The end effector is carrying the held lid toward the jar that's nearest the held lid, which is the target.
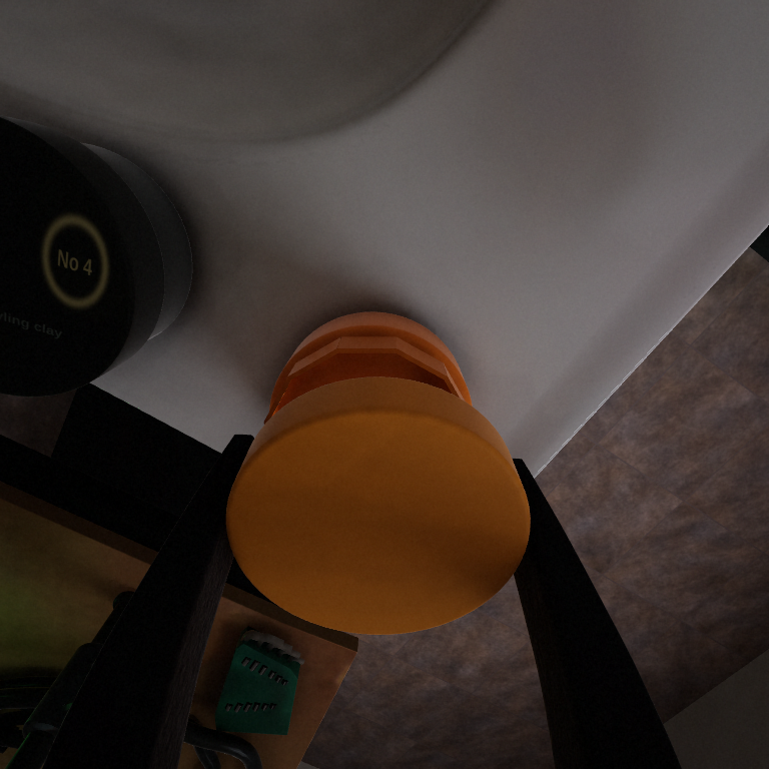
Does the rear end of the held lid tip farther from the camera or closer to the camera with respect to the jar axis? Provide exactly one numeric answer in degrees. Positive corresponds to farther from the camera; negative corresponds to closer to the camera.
5
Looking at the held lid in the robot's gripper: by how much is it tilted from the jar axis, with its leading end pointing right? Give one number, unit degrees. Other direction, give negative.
-1
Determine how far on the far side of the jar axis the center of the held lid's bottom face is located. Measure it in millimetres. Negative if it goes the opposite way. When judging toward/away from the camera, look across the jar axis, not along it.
2.5
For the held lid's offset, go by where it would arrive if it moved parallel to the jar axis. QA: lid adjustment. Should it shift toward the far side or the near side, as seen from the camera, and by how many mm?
Near side, 2.5 mm
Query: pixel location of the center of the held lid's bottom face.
[379, 495]
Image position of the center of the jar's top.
[368, 447]
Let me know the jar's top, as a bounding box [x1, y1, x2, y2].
[265, 348, 474, 531]
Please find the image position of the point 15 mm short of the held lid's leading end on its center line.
[378, 536]
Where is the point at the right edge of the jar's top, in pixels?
[474, 455]
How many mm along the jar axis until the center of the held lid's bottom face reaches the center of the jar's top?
21.4 mm
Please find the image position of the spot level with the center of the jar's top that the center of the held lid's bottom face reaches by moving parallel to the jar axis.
[381, 455]
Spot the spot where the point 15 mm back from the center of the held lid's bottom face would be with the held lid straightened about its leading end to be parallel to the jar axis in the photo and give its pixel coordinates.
[376, 532]
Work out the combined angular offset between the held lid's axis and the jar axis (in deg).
5 degrees
